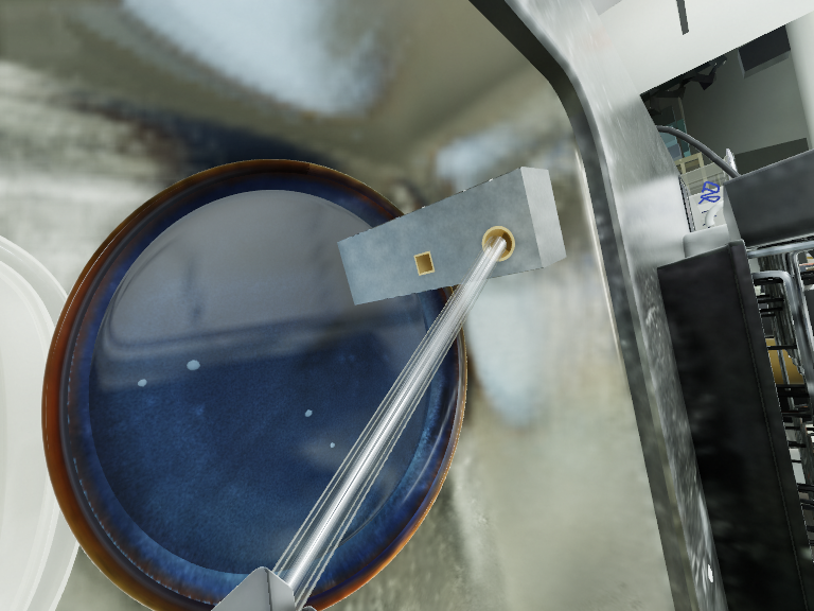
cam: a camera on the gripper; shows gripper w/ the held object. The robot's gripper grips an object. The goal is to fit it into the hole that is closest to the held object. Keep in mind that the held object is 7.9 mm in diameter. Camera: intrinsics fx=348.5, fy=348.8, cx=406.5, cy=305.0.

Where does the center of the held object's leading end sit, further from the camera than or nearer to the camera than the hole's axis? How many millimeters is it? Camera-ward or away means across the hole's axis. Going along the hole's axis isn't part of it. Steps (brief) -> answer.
Leading end at [496, 244], hole at [497, 243]
Gap along the axis ≈ 1.9 mm
Pushed straight in, it lands at [498, 243]
Its miss has a component of 1.0 px nearer to the camera
Scale that way ≈ 2.32 px/mm
Offset = 1.0 / 2.32 = 0.4 mm
Answer: nearer, 0.4 mm
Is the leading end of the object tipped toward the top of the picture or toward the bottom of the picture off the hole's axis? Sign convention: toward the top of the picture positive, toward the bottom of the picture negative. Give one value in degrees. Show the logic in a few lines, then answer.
Leading end at [496, 244]
50 mm back along its center line: [447, 324]
If it were straight, that would be at [421, 264]
The difference has a component of 66.2 px toward the bottom of the picture
At about 3.31 px/mm, that's 66.2 / 3.31 = 20.0 mm
Its rear end leans asin(20.0 / 50) = 24° that way, so its leading end points toward the top of the picture
Answer: 24
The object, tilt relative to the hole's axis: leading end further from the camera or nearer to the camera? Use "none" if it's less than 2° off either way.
none
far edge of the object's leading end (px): [488, 246]
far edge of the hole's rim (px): [484, 247]
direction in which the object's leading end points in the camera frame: [0.47, -0.61, 0.64]
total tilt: 24°
